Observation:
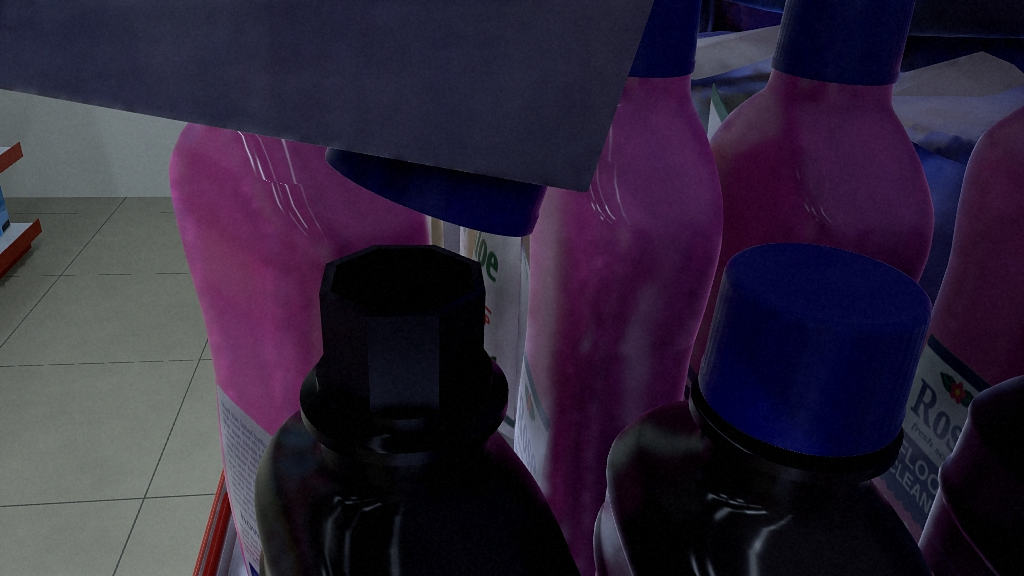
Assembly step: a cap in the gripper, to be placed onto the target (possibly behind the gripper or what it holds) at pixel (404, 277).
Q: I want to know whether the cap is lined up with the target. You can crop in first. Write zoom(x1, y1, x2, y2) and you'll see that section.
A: zoom(230, 0, 620, 390)
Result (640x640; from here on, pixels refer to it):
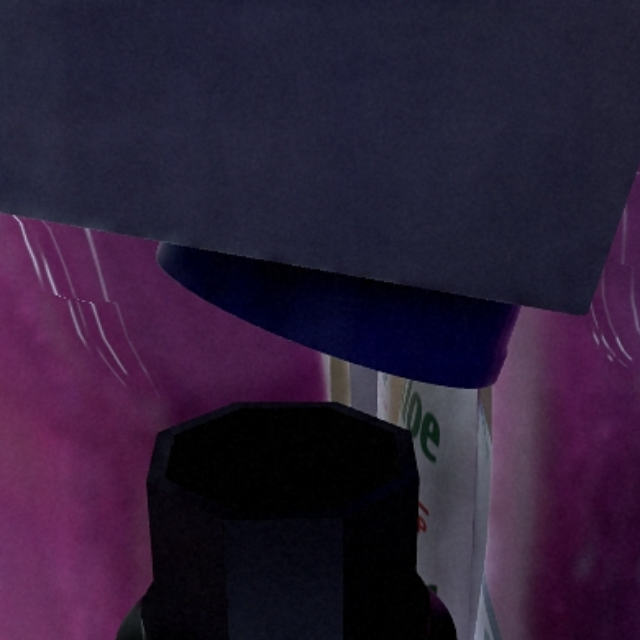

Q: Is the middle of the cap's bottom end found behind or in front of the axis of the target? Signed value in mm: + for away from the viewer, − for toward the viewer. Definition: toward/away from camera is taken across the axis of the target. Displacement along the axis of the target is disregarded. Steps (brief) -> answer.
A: Leading end at [330, 317], target at [287, 454]
Gap along the axis ≈ 11.5 mm
Pushed straight on, it lands at [330, 446]
Its miss has a component of 8.0 px away from the viewer
Scale that way ≈ 5.35 px/mm
Offset = 8.0 / 5.35 = 1.5 mm
=> 1.5

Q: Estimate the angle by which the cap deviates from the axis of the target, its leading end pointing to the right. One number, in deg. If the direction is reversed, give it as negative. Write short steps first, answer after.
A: Leading end at [330, 317]
10 mm back along its center line: [372, 197]
If it were straight, that would be at [330, 193]
The difference has a component of 43.3 px to the right
At about 13.05 px/mm, that's 43.3 / 13.05 = 3.3 mm
Its upper end leans asin(3.3 / 10) = 19° that way, so its leading end points to the left
=> -19

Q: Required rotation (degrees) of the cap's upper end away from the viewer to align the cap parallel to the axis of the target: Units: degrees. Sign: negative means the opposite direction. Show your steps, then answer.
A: If it were straight, the cap would be seen about 70° from end-on
It's seen about 79° from end-on
Its upper end leans 79 - 70 = 9° away from the viewer, so its leading end points toward the viewer
=> -9

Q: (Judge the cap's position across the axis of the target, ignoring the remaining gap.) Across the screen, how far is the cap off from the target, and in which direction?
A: 3.6 mm to the right

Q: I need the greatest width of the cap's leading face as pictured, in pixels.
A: 363 px

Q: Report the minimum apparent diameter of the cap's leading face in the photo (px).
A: 67 px

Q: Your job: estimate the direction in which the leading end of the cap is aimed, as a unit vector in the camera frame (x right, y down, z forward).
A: [-0.36, 0.90, 0.26]

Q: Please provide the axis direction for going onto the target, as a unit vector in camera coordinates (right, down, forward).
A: [-0.05, 0.89, 0.46]
